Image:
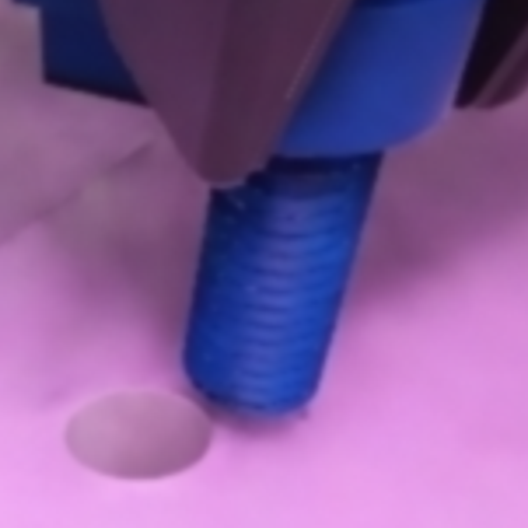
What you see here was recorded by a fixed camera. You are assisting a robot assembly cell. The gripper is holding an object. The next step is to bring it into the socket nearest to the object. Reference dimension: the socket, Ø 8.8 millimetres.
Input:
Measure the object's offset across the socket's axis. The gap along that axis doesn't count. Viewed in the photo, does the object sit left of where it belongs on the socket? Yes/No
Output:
No

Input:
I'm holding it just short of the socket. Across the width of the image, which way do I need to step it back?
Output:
To the left.

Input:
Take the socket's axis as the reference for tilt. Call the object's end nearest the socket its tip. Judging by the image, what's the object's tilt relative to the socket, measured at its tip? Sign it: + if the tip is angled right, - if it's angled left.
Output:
-6°

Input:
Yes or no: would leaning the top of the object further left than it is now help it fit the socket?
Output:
yes

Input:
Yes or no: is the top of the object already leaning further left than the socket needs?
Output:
no

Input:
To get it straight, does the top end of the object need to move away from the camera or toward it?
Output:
Away

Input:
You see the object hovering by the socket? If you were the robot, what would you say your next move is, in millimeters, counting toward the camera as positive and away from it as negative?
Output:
+2 mm

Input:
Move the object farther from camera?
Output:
No
